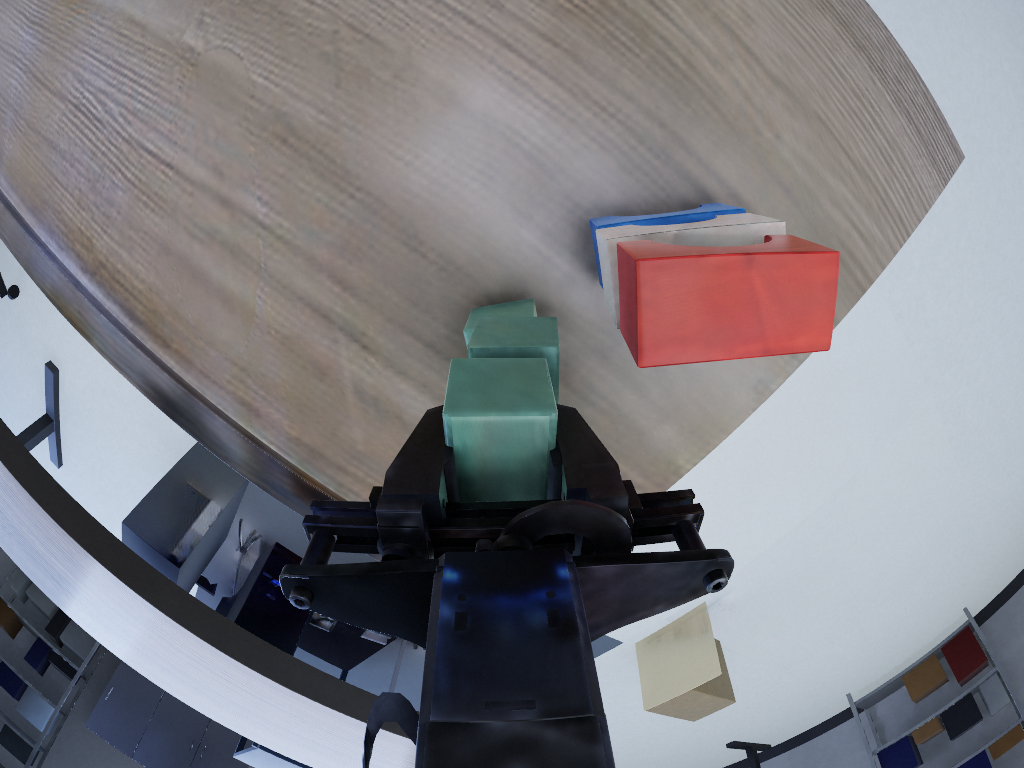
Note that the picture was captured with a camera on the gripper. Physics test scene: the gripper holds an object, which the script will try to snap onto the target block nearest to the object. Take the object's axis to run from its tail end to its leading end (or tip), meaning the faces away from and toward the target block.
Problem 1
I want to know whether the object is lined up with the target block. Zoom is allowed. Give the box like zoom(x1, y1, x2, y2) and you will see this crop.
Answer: zoom(340, 290, 610, 560)
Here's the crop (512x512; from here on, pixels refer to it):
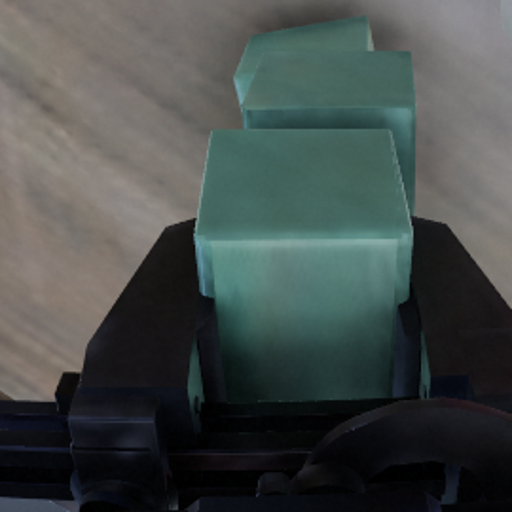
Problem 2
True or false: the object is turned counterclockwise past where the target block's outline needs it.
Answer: False
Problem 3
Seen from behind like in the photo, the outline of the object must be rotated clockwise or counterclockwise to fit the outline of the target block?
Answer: counterclockwise
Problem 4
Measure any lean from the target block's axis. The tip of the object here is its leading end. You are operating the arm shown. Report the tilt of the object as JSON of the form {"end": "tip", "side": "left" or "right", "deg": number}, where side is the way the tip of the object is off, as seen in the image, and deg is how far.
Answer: {"end": "tip", "side": "left", "deg": 7}
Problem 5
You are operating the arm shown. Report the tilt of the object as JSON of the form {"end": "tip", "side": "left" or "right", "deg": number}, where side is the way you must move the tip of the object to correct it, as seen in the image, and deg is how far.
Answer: {"end": "tip", "side": "right", "deg": 7}
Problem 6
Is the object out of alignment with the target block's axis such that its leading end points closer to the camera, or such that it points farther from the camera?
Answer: Closer
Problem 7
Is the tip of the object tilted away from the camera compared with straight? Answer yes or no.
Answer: no
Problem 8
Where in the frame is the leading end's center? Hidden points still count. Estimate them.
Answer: (303, 278)
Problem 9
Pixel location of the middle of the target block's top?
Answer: (331, 259)
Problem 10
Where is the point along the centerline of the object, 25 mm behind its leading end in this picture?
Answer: (309, 377)
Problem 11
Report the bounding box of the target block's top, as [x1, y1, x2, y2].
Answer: [240, 107, 416, 384]
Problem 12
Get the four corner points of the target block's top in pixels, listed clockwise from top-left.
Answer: (240, 107), (416, 108), (407, 384), (261, 381)
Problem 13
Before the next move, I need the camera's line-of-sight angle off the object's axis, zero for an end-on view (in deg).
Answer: 38°
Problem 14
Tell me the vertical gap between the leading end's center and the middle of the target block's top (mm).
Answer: 6.7 mm
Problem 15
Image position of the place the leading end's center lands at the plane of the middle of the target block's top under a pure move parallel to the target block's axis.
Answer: (306, 257)
